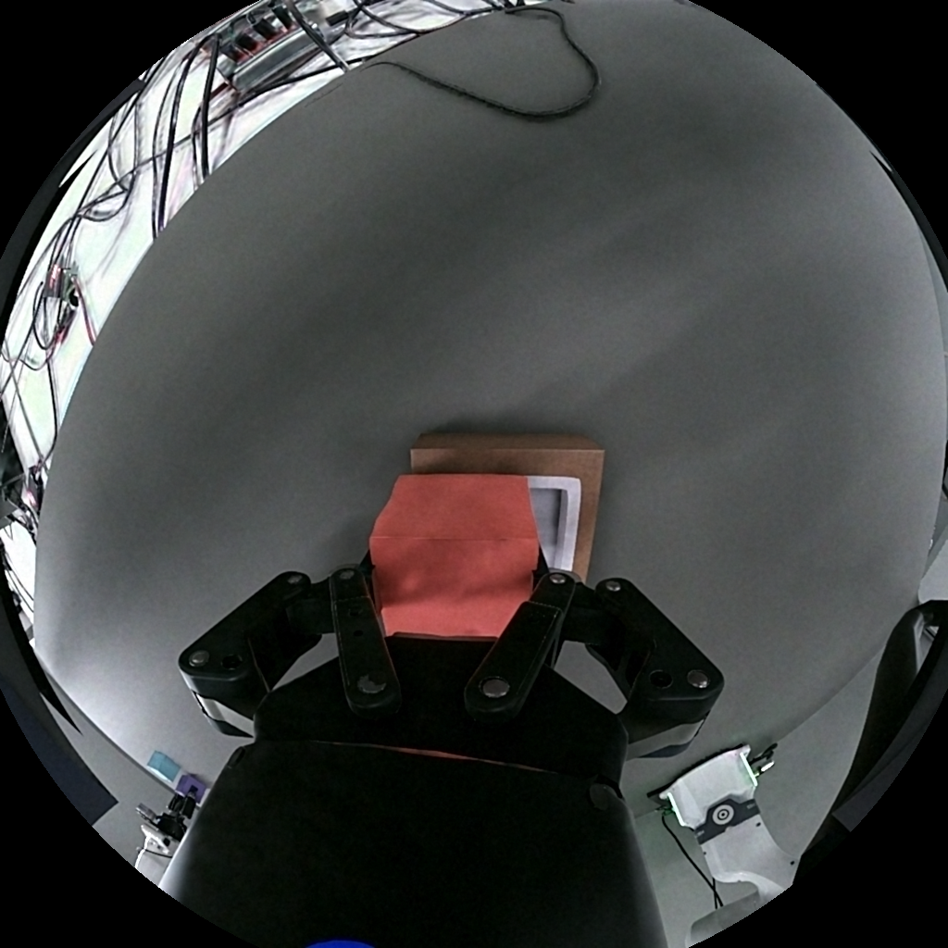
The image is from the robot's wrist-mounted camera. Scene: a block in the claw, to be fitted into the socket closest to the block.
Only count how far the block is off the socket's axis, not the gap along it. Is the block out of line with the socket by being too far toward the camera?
Yes
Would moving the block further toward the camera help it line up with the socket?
No
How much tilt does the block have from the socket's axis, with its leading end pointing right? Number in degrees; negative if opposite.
+1
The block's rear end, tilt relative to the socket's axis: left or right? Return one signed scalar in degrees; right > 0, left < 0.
-1
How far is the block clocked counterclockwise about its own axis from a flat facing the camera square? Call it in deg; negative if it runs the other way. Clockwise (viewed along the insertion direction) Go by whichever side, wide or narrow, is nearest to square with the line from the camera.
+4
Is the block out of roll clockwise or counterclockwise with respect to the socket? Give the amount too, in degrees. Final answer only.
0°
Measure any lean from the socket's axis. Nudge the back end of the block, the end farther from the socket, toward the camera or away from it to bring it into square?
Toward the camera
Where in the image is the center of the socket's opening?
x=505, y=540
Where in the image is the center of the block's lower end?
x=464, y=528
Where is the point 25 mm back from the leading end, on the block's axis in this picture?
x=462, y=555
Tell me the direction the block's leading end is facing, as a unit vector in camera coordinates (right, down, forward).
[0.01, -0.36, 0.93]
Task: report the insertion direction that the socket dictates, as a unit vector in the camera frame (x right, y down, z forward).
[0.00, -0.32, 0.95]
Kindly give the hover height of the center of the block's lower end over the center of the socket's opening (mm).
5.8
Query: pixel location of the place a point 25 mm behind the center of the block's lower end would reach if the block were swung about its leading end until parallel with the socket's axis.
x=463, y=553
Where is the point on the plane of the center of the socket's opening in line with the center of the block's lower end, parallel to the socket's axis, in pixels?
x=464, y=523
